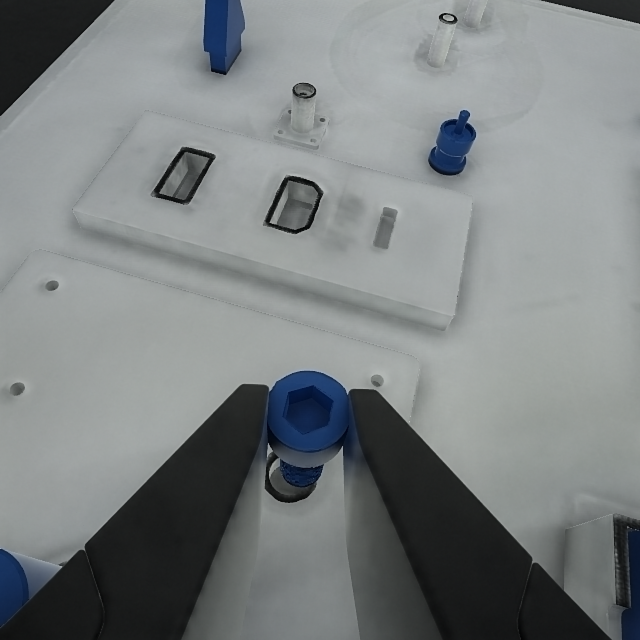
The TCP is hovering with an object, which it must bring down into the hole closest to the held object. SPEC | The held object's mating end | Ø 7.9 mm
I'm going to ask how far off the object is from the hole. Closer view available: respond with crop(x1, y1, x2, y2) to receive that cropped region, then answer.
crop(220, 410, 400, 590)
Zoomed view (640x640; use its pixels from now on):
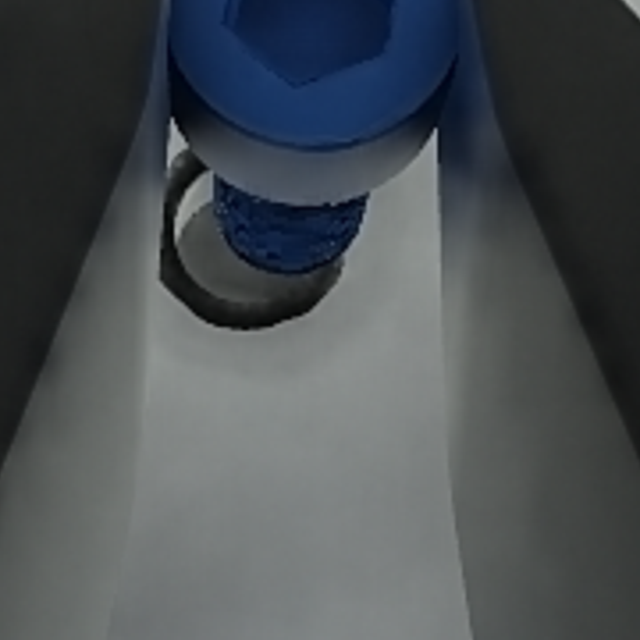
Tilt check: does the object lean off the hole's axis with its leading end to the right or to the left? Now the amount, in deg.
Right, 1.3 degrees
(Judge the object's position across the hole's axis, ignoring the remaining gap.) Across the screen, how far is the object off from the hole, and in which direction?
1.6 mm to the right
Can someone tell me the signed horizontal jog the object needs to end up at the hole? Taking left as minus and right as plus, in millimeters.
-1.6 mm
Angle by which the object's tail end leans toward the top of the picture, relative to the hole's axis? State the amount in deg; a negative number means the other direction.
1.3
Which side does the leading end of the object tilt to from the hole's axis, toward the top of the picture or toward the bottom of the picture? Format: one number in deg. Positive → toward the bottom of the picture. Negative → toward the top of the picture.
1.3
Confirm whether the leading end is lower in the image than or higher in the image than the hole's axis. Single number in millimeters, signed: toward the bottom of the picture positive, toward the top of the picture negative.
4.1
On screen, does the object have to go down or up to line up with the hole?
Up
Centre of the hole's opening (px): x=246, y=228
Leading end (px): x=289, y=200
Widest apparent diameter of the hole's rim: 147 px
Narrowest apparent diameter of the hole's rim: 143 px
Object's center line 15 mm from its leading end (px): x=301, y=104
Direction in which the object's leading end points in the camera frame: [-0.07, 0.54, 0.84]
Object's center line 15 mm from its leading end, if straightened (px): x=308, y=111
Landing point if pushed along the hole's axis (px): x=269, y=294
